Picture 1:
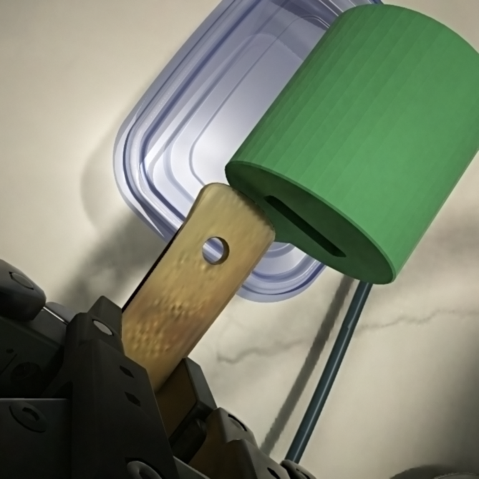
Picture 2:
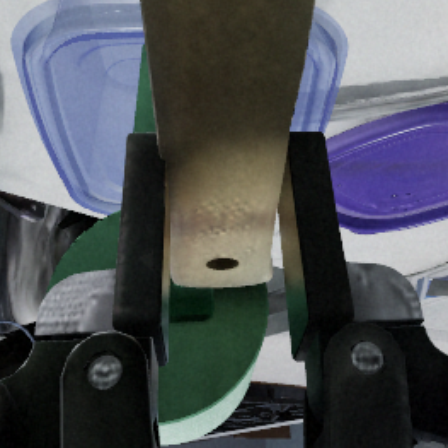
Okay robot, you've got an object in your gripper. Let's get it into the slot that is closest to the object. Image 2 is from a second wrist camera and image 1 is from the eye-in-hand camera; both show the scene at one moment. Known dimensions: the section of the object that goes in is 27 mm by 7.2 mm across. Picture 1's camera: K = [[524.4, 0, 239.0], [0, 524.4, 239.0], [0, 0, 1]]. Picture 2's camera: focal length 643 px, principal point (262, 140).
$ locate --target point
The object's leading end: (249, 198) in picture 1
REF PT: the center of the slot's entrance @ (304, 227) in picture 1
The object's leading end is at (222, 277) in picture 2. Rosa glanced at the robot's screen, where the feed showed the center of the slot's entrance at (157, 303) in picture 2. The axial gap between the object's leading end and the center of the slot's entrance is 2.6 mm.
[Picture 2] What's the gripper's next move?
Swing the object's back end 3 deg toward the viewer, pivoting on its leading end. Move the object 18.2 mm to the left and 4.2 mm toward the viewer. Then slide it straight in.
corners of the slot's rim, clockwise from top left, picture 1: (261, 197), (273, 194), (349, 257), (333, 256)
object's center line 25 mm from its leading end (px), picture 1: (200, 265)
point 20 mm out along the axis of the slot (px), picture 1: (267, 280)
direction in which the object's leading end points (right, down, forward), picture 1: [0.59, -0.80, 0.13]
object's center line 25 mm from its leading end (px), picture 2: (223, 241)
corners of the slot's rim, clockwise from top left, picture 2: (101, 287), (213, 281), (214, 320), (99, 326)
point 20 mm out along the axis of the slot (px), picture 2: (151, 281)
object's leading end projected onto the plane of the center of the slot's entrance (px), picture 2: (222, 280)
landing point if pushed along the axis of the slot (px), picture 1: (254, 192)
